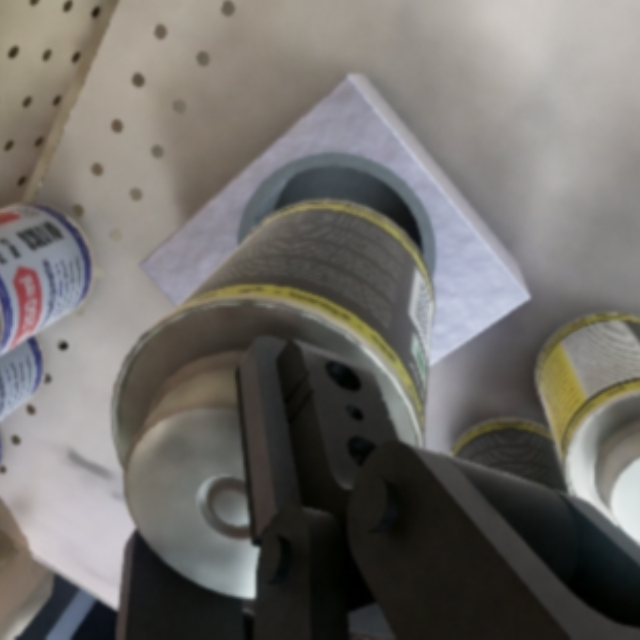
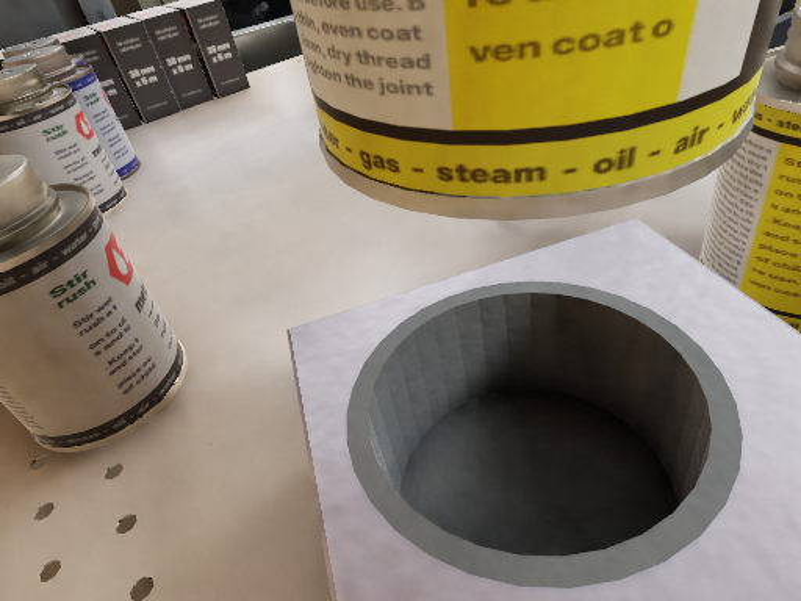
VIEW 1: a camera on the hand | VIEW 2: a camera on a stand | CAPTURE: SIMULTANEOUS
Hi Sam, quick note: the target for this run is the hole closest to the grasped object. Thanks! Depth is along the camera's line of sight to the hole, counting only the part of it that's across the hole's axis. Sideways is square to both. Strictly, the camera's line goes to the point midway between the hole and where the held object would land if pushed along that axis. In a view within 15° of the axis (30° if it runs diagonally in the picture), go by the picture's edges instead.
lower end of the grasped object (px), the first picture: (330, 299)
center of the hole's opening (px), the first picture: (333, 254)
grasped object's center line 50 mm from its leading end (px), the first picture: (294, 377)
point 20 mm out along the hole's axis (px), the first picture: (325, 267)
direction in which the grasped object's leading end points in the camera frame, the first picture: [0.21, -0.33, 0.92]
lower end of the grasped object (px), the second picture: (518, 111)
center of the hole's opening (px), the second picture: (526, 393)
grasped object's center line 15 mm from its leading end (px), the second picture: (519, 10)
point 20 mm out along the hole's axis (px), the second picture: (523, 327)
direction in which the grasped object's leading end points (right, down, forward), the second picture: [0.13, 0.75, 0.64]
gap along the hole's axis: 60 mm
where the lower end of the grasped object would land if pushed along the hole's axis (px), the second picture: (528, 366)
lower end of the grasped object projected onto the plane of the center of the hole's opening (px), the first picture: (353, 251)
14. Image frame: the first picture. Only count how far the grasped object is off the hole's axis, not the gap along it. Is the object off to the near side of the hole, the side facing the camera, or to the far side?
near
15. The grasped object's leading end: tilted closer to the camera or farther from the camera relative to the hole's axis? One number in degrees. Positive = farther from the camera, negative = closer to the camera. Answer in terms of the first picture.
-3
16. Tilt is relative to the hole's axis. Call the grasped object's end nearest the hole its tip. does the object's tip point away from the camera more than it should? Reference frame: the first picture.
no
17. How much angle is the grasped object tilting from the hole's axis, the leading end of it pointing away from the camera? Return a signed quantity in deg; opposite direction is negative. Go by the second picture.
2
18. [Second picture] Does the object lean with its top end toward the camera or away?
toward
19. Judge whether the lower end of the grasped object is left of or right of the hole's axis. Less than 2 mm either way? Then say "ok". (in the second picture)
ok
